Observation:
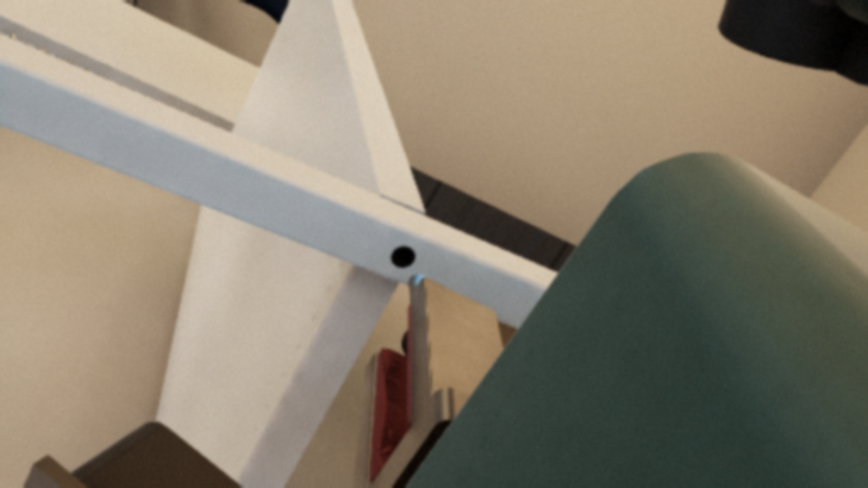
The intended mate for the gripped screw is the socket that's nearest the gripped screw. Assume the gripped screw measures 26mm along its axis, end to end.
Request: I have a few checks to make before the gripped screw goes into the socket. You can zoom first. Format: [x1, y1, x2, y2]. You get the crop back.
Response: [340, 150, 510, 320]
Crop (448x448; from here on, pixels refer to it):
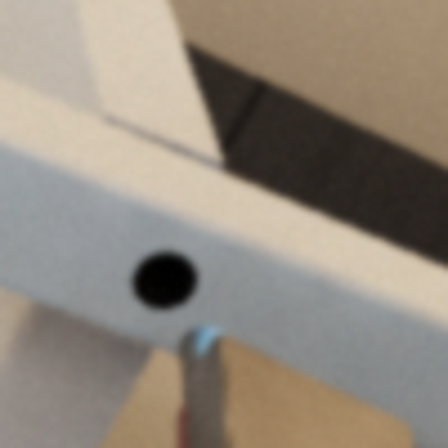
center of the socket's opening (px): (164, 280)
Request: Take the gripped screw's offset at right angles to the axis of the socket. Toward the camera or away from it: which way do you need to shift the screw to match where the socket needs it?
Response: Away
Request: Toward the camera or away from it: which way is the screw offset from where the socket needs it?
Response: Toward
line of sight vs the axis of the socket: 29.5°
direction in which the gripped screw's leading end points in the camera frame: [-0.08, -0.48, 0.88]
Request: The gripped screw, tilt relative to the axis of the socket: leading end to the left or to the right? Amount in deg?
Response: Can't tell exactly from this view: somewhere between 19.0° left and 25.0° right. A closer look or another angle would help.
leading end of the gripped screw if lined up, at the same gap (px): (189, 372)
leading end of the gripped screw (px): (204, 345)
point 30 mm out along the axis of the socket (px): (209, 447)
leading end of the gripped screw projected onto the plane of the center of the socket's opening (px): (179, 255)
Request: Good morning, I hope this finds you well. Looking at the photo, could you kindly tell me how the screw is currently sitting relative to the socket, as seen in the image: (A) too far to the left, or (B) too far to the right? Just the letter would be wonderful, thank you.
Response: B
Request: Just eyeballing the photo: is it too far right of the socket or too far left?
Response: It's too far right.
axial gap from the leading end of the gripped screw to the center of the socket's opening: 17.4 mm
